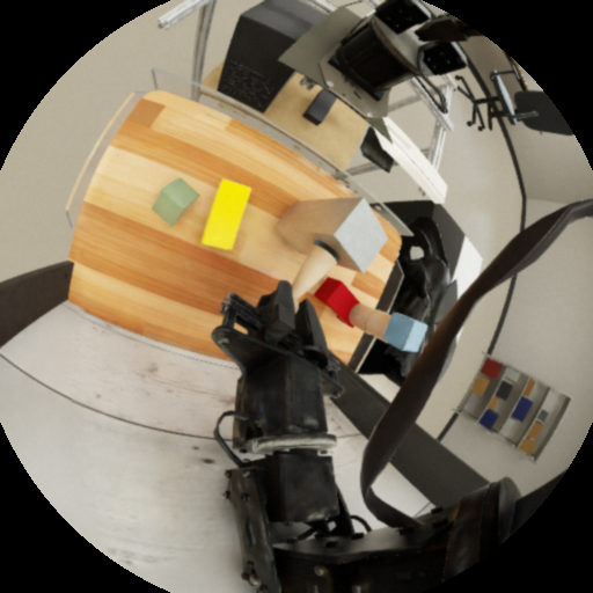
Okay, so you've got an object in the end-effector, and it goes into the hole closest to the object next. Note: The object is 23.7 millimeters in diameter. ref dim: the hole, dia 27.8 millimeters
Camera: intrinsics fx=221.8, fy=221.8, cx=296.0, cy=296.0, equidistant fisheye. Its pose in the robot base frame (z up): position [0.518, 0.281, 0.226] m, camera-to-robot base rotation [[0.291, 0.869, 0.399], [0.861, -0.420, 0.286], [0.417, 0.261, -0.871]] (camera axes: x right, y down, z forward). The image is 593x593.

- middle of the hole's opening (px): [327, 251]
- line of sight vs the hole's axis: 73°
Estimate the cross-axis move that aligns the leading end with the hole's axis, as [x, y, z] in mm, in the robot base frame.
[0.9, 0.5, -2.2]
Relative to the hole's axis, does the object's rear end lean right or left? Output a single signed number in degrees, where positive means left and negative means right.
-1
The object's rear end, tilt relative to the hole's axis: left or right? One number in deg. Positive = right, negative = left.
1
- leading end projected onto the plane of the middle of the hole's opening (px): [327, 250]
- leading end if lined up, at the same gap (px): [324, 255]
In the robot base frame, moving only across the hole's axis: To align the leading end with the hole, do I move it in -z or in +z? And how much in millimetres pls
-z, 2.2 mm
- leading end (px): [324, 254]
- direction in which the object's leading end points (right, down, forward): [0.61, -0.79, 0.05]
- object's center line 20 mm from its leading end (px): [309, 274]
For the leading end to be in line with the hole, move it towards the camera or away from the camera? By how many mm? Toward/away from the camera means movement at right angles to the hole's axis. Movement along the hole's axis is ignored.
Can't tell exactly from this view: probably between 5.0 mm towards and 9.0 mm away. A closer look or another angle would help.
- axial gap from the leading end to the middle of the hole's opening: 4.3 mm
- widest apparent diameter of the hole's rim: 34 px
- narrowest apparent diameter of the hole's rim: 10 px
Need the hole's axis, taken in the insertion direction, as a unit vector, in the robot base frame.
[-0.48, 0.88, 0.00]
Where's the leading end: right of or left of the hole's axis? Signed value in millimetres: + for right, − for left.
0.2
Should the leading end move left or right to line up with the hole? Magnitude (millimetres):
left, 0.2 mm
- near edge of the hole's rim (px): [330, 246]
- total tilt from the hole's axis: 1°
